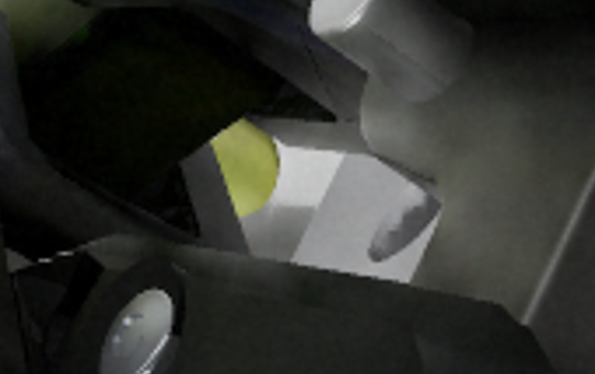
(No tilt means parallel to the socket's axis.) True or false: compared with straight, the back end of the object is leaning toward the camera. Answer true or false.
true
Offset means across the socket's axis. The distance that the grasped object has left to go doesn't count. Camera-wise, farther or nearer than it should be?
Farther
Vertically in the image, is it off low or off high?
Low
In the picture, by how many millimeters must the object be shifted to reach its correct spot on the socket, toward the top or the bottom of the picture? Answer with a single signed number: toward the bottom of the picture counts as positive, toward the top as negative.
-6.5 mm
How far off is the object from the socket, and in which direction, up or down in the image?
6.5 mm down
